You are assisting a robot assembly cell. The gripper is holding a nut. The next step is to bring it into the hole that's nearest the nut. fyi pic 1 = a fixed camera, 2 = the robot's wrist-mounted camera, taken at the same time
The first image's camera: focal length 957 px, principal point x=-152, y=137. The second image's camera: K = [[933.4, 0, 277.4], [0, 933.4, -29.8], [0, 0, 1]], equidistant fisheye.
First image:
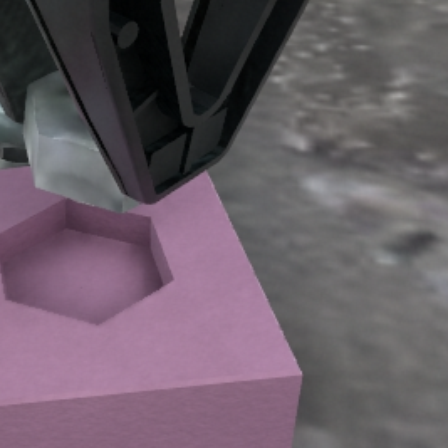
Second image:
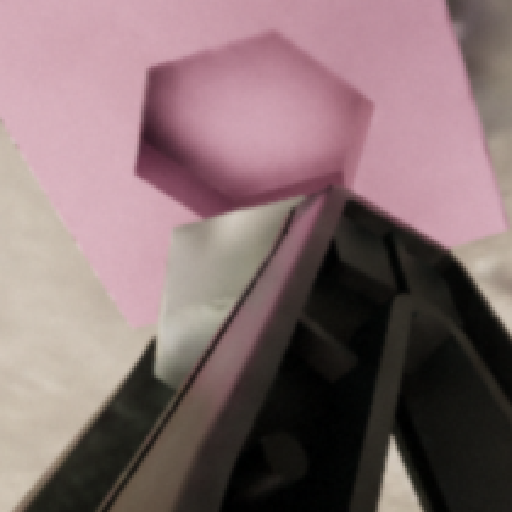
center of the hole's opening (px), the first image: x=80, y=257
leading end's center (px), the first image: x=102, y=160
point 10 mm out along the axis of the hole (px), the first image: x=77, y=202
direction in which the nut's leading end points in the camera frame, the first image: [0.06, 0.78, 0.62]
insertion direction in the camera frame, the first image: [0.17, 0.80, 0.58]
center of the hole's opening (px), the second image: x=251, y=141
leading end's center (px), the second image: x=276, y=274
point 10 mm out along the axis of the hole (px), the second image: x=250, y=207
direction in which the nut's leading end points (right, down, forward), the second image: [-0.01, -0.54, 0.84]
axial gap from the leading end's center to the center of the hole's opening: 15.6 mm
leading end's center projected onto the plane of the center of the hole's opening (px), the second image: x=274, y=164
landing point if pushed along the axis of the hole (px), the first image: x=104, y=248
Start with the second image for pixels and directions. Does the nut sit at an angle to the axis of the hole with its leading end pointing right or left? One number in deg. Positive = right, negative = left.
0
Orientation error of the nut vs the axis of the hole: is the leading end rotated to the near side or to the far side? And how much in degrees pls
near side, 7 degrees
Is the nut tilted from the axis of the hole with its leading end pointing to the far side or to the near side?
near side
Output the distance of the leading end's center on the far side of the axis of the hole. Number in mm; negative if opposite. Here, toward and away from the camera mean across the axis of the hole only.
+2.9
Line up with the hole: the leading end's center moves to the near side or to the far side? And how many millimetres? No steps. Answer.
near side, 2.9 mm
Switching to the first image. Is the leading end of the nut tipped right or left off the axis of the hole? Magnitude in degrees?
left, 7 degrees
